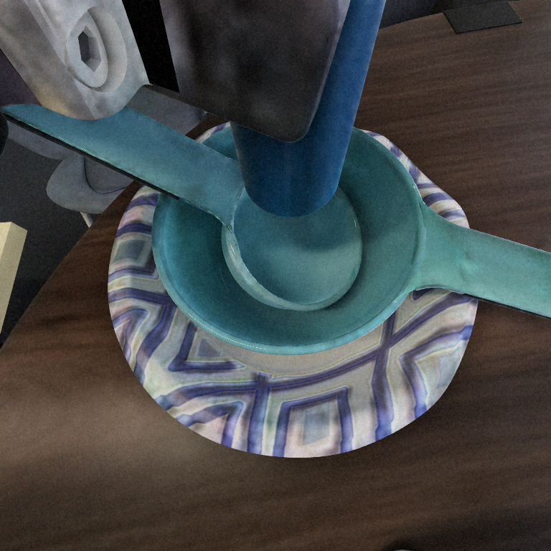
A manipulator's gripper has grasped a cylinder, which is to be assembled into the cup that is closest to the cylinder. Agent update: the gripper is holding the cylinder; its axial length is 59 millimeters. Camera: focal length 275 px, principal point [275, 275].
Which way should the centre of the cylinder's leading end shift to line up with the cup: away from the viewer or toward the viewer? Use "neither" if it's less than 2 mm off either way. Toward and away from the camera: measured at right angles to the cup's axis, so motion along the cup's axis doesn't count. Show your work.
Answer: Lower end at [290, 177], cup at [286, 215]
Gap along the axis ≈ 7.3 mm
Pushed straight in, it lands at [290, 191]
Its miss has a component of 23.7 px away from the viewer
Scale that way ≈ 2.53 px/mm
Offset = 23.7 / 2.53 = 9.4 mm
Answer: toward
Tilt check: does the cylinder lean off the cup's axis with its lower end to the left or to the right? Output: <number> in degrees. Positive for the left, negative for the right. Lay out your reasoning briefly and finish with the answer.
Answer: Lower end at [290, 177]
10 mm back along its center line: [291, 153]
If it were straight, that would be at [291, 154]
The difference has a component of 0.1 px to the left
At about 3.51 px/mm, that's 0.1 / 3.51 = 0.0 mm
Its tail end leans asin(0.0 / 10) = 0° that way
Answer: 0
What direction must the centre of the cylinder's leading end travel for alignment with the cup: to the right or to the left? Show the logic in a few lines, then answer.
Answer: Lower end at [290, 177], cup at [286, 215]
Gap along the axis ≈ 7.3 mm
Pushed straight in, it lands at [290, 191]
Its miss has a component of 4.0 px to the right
Scale that way ≈ 2.95 px/mm
Offset = 4.0 / 2.95 = 1.4 mm
Answer: left
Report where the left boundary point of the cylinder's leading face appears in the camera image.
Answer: [243, 177]
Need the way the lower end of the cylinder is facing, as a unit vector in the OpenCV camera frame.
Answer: [0.04, 0.34, 0.94]
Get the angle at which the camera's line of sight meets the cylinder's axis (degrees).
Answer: 39 deg
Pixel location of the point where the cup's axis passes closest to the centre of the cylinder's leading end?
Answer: [286, 202]
